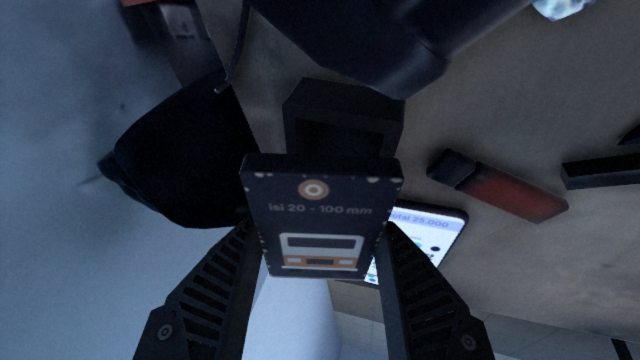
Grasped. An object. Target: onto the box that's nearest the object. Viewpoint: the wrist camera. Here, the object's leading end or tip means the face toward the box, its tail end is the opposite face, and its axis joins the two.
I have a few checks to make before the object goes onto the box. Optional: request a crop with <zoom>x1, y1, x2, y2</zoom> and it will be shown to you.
<zoom>160, 30, 470, 340</zoom>
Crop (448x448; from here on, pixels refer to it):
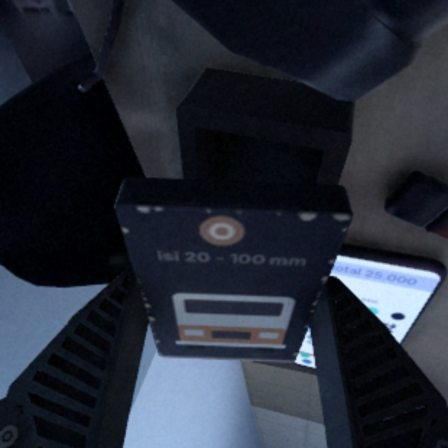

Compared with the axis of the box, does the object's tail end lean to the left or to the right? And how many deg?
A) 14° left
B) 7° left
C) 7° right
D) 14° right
D

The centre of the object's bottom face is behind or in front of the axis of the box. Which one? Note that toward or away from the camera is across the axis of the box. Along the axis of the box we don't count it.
in front

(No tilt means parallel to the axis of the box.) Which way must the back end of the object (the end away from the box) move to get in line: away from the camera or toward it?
Away from the camera

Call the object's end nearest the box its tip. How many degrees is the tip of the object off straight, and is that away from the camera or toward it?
3°, away from the camera
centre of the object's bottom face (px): (230, 281)
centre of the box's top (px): (251, 216)
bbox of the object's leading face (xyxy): [120, 176, 349, 341]
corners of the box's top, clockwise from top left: (174, 102), (356, 133), (303, 292), (191, 264)
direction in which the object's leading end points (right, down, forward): [0.03, -0.73, 0.68]
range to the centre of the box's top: 15.4 cm

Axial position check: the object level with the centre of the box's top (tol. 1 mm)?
no
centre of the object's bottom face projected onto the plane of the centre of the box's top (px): (252, 212)
